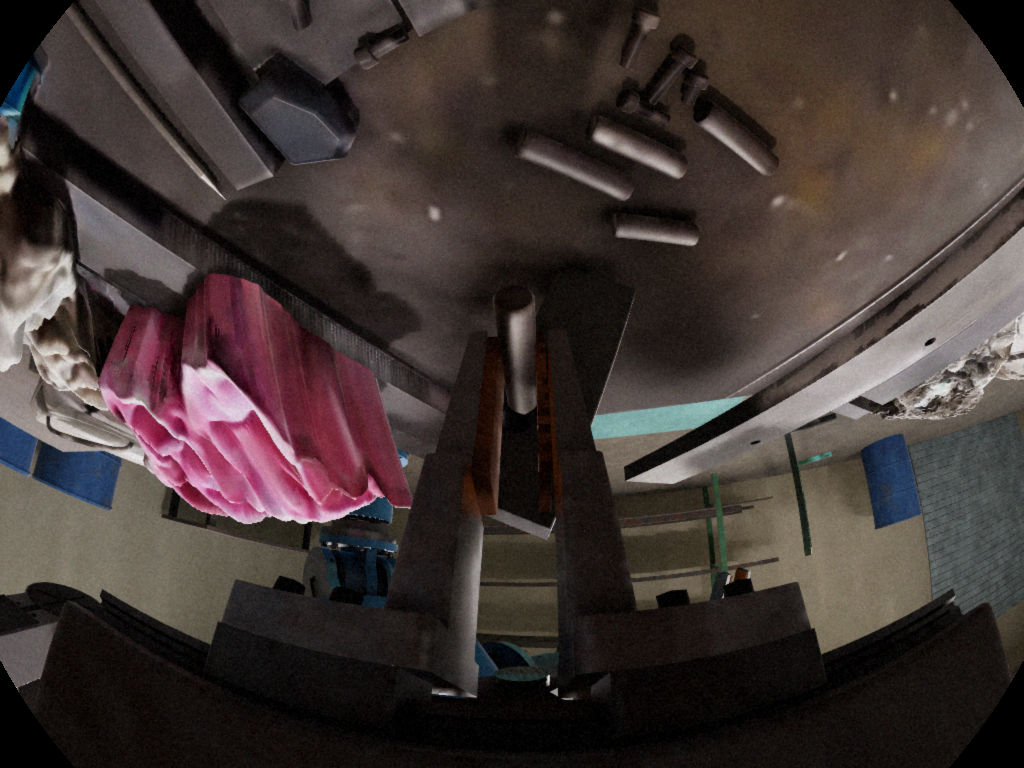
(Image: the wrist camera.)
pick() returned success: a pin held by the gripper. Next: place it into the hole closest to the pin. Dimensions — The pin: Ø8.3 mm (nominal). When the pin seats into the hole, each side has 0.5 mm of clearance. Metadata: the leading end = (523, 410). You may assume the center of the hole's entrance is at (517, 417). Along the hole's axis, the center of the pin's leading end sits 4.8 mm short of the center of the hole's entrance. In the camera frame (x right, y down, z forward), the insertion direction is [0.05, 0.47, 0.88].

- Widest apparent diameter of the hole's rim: 32 px
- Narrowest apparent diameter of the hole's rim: 29 px
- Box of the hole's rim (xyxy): [501, 403, 533, 432]
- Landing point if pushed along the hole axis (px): (524, 417)
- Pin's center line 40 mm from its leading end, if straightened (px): (518, 328)
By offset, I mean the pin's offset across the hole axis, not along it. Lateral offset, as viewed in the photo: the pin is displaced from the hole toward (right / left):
Right
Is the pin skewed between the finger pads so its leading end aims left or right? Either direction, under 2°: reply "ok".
ok
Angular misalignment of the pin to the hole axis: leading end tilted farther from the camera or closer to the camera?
Closer
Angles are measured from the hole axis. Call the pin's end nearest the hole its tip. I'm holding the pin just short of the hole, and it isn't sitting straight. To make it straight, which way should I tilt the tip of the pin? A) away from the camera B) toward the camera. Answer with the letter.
A
